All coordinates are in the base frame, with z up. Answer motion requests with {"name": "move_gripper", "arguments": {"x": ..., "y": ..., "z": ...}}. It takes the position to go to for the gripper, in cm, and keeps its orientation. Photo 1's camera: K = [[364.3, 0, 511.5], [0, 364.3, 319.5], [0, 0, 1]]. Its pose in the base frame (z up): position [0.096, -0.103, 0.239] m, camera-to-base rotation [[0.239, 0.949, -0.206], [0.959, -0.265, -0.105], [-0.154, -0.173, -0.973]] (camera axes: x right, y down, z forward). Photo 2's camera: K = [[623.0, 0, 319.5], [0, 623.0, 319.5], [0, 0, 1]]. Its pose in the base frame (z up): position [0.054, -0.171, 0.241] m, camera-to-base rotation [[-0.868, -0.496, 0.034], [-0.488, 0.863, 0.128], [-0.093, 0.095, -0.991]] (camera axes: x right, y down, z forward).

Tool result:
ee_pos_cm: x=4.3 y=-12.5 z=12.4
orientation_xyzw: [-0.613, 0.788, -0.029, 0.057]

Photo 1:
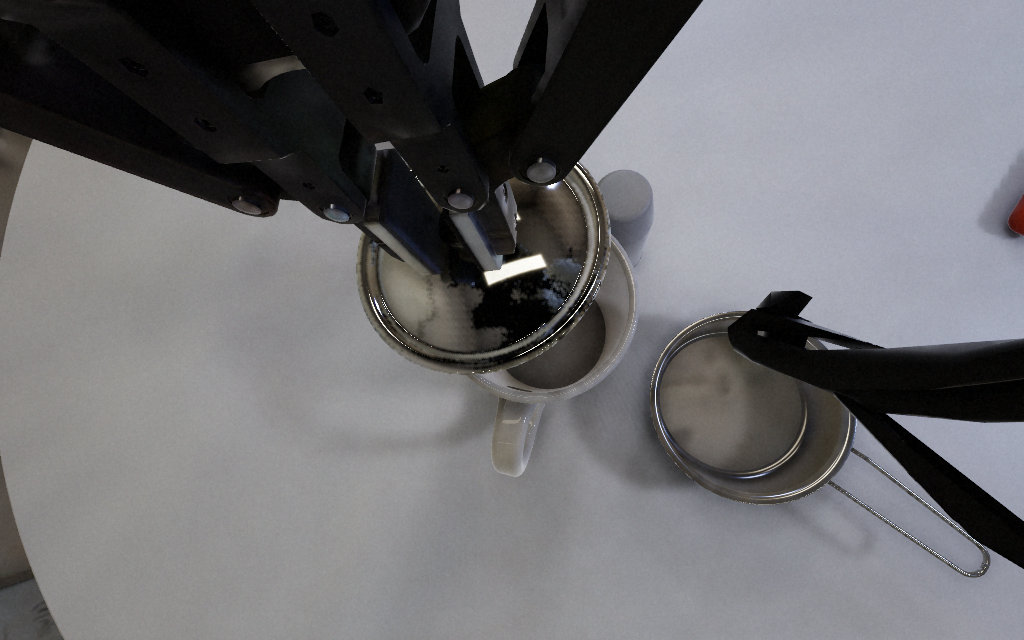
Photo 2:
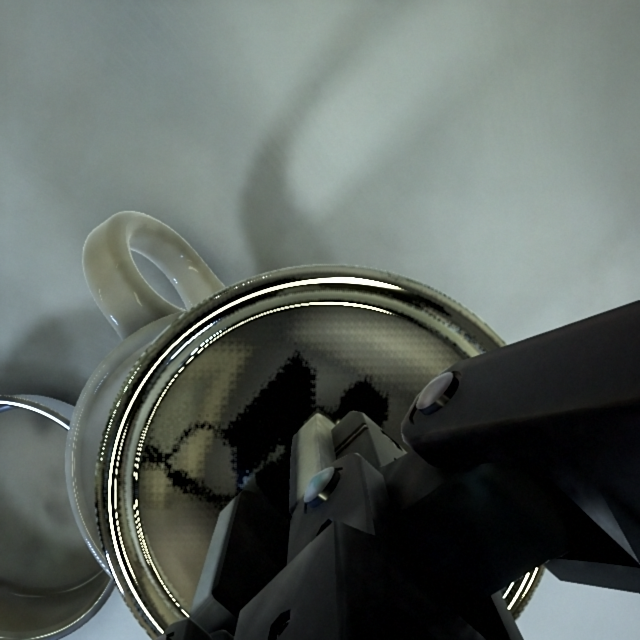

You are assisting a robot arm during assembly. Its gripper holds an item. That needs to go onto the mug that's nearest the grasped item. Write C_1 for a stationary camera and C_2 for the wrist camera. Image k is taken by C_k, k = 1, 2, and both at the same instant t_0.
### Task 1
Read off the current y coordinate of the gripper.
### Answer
-12.5

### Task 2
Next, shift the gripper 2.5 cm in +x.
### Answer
{"name": "move_gripper", "arguments": {"x": 6.8, "y": -12.5, "z": 12.4}}

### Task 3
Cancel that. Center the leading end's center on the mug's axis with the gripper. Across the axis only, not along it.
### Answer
{"name": "move_gripper", "arguments": {"x": 6.5, "y": -11.0, "z": 12.4}}
